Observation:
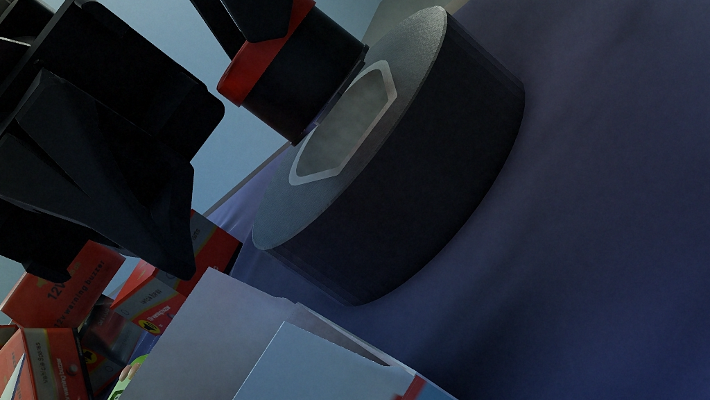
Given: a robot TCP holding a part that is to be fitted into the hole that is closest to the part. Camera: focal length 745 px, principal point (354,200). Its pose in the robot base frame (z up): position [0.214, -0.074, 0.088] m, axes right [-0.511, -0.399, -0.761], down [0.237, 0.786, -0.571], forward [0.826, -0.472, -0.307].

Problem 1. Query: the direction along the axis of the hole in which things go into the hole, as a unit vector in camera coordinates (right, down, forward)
[0.76, 0.57, 0.31]
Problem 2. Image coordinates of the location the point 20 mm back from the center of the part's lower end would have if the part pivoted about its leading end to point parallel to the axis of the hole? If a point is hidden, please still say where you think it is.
(293,64)
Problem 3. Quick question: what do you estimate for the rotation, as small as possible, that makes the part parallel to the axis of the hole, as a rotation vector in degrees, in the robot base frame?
[-4, -7, 0]
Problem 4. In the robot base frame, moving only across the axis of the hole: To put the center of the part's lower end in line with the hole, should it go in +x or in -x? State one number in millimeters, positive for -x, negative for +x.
-3.4
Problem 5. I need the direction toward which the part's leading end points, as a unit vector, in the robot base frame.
[-0.12, 0.06, -0.99]
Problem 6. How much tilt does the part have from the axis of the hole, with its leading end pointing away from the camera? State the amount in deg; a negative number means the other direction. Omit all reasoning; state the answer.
-8
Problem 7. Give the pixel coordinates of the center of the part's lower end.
(332,96)
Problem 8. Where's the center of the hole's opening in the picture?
(341,124)
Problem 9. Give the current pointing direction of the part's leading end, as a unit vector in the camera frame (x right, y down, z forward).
[0.79, 0.59, 0.18]
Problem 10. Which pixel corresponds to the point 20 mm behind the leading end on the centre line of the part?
(292,65)
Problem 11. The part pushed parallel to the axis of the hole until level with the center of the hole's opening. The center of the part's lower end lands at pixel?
(351,111)
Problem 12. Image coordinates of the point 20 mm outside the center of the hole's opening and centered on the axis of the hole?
(302,93)
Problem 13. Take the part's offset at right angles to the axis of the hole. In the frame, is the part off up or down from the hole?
up
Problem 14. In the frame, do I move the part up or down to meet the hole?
down
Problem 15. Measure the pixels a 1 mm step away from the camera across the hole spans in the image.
0.6
